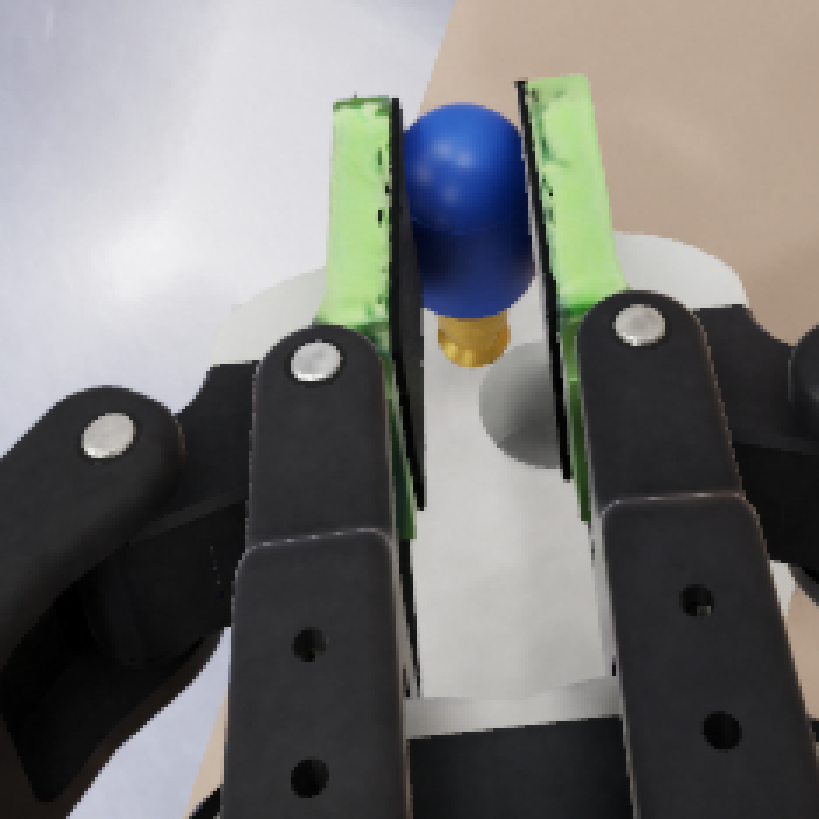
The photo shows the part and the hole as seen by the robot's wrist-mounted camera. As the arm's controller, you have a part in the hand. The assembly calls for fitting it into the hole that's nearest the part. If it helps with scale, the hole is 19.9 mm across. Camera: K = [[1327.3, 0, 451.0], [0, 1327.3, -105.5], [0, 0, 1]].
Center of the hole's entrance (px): (548, 402)
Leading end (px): (474, 343)
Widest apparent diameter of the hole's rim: 140 px
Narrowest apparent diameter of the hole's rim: 127 px
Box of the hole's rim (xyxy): [478, 340, 618, 468]
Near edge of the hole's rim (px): (551, 468)
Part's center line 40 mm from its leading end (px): (460, 147)
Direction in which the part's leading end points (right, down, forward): [0.05, 0.79, 0.61]
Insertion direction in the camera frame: [0.04, 0.79, 0.62]
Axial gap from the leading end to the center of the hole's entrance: 12.9 mm
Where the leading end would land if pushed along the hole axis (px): (477, 394)
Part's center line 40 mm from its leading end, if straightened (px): (463, 148)
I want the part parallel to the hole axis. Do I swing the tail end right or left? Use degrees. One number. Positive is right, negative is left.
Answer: 0.5
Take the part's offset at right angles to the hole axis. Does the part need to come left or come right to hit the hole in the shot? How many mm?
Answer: Right, 10.2 mm
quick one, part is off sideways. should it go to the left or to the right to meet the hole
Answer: to the right
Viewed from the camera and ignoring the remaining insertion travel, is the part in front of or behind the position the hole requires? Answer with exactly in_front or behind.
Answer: behind
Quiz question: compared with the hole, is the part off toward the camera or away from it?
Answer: Away from it
